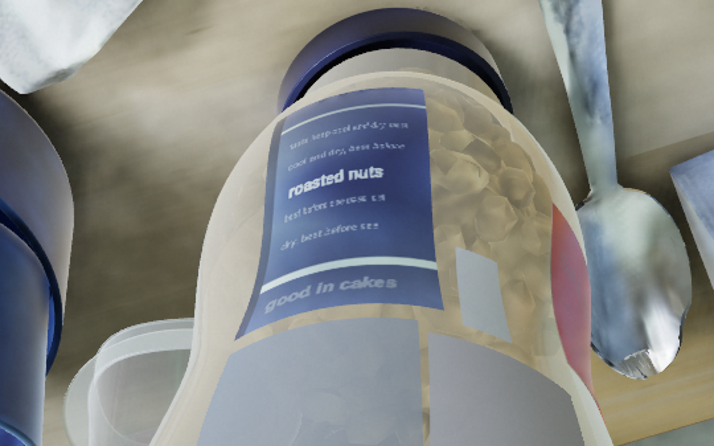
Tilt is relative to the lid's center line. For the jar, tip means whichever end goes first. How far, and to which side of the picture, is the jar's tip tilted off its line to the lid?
6.3° to the right
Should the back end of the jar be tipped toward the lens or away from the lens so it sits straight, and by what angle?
Away from the lens, 6.8°
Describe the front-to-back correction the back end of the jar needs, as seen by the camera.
Leaning away from the camera
